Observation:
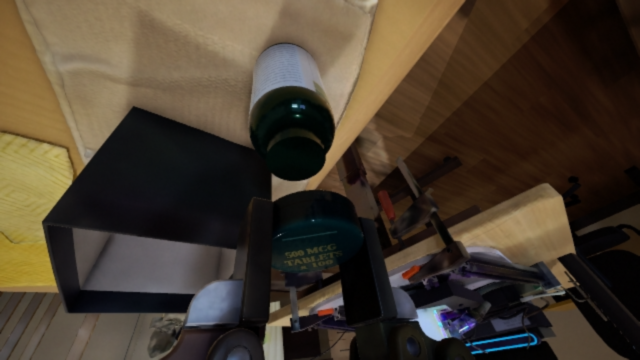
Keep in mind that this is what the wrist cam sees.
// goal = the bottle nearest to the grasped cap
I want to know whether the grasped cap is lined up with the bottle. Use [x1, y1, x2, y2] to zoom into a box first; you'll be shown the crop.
[220, 70, 430, 280]
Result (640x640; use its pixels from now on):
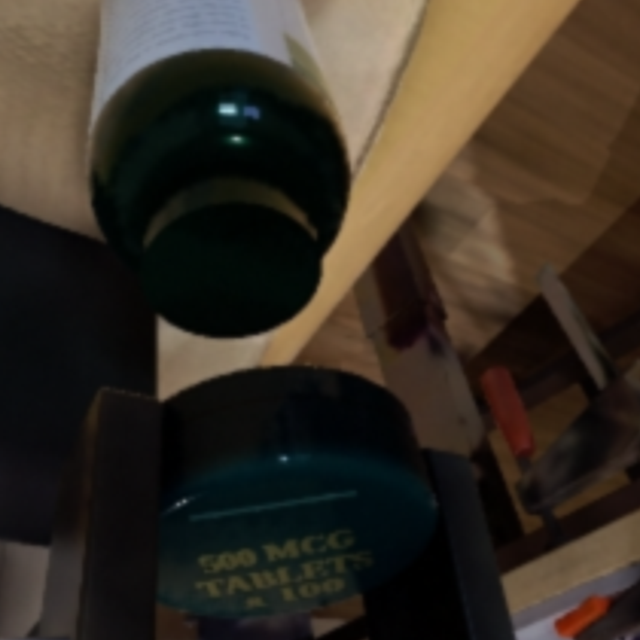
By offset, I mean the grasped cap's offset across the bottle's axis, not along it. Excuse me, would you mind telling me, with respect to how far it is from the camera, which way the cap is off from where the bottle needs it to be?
Too far from the camera
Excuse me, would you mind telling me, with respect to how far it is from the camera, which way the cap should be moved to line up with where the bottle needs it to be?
Nearer the camera
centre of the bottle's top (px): (233, 277)
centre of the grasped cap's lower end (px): (270, 458)
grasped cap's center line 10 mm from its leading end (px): (279, 525)
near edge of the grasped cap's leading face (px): (260, 363)
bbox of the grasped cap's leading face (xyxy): [120, 361, 413, 531]
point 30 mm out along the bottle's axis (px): (249, 422)
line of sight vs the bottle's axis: 42°
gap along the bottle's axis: 35.0 mm
